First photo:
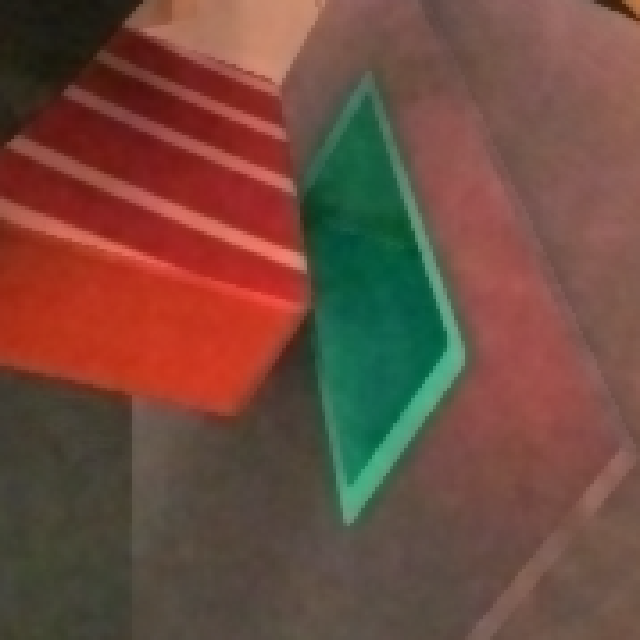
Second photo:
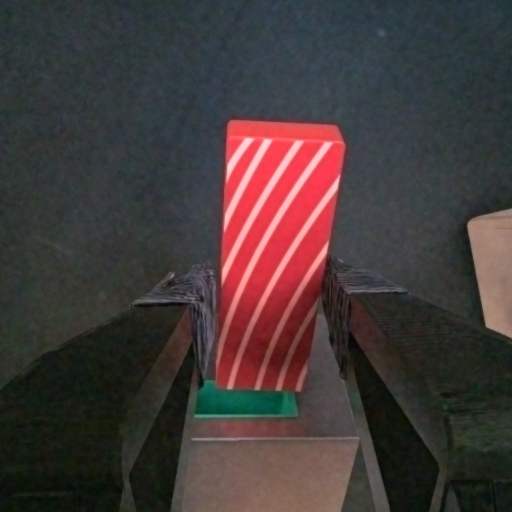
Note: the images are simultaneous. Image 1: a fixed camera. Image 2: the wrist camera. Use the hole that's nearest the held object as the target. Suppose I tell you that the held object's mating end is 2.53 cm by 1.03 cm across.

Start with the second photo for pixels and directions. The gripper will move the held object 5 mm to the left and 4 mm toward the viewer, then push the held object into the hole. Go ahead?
No. Twist the held object 2 degrees anticlockwise, as seen from its rear end. Then make that move, and slide it straight in.
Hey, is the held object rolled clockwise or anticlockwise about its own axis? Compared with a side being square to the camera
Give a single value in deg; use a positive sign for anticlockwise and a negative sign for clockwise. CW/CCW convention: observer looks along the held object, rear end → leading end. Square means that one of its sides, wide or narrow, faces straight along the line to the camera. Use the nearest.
7
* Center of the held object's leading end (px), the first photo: (264, 235)
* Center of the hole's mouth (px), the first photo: (359, 267)
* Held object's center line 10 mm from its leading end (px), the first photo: (127, 193)
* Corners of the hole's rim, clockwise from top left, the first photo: (368, 90), (450, 344), (347, 491), (295, 213)
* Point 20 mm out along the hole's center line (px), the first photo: (64, 180)
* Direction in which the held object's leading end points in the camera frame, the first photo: [0.84, 0.33, 0.43]
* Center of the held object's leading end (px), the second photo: (259, 378)
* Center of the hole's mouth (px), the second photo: (241, 398)
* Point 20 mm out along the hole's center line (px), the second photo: (246, 346)
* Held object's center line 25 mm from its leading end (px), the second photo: (266, 310)
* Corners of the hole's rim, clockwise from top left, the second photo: (194, 382), (285, 382), (290, 414), (194, 414)
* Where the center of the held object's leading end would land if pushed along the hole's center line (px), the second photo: (257, 390)
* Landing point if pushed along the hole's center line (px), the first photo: (328, 254)
